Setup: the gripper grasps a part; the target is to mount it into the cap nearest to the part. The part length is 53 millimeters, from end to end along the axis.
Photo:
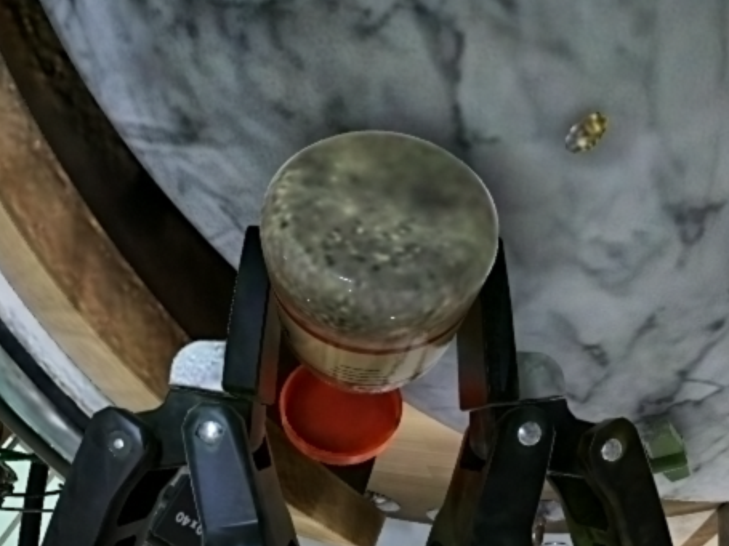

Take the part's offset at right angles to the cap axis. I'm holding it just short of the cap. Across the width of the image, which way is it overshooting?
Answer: To the right.
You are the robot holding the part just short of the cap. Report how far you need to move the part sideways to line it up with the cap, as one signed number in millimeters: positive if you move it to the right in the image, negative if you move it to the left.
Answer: -5.2 mm
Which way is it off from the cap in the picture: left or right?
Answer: Right
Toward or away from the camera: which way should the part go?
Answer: Toward the camera
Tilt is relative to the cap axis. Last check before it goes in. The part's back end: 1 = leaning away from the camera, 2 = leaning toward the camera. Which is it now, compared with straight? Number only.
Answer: 2
